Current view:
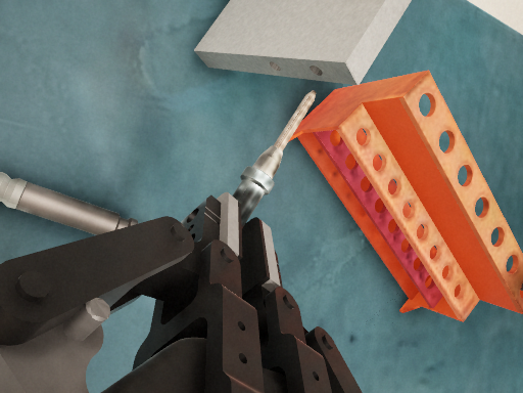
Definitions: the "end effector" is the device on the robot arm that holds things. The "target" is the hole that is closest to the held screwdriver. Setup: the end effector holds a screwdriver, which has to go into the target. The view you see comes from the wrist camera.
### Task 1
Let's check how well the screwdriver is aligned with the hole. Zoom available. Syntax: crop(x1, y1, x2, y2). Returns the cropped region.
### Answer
crop(250, 30, 360, 140)
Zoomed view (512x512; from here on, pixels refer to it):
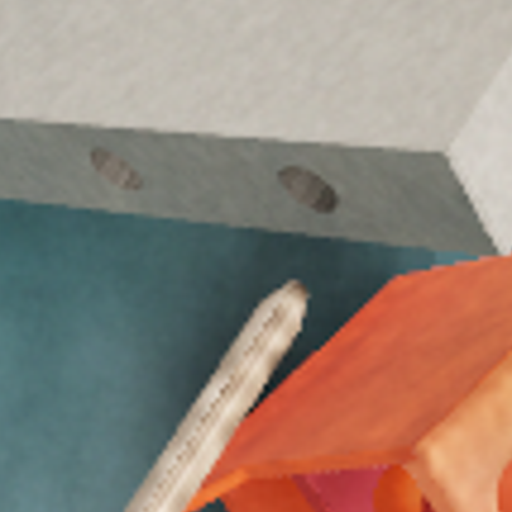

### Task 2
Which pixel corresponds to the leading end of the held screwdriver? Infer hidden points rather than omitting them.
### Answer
[298, 288]

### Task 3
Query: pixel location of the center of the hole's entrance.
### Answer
[308, 189]

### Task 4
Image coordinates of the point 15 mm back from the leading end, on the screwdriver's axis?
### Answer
[223, 404]

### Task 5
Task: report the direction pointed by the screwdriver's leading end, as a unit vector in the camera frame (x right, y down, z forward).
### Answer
[0.51, -0.81, 0.30]

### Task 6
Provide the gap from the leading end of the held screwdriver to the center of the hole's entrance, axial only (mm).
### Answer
9

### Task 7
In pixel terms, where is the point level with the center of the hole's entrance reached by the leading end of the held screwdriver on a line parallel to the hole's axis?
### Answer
[346, 213]

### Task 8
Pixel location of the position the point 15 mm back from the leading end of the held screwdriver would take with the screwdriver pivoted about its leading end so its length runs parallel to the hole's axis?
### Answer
[218, 410]

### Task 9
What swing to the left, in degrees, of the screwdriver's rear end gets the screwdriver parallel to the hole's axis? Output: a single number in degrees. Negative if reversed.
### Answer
0

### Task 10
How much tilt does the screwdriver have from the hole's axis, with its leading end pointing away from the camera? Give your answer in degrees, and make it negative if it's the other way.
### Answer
7

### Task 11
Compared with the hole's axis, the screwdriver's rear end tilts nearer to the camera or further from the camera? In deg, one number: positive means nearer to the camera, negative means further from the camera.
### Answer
7
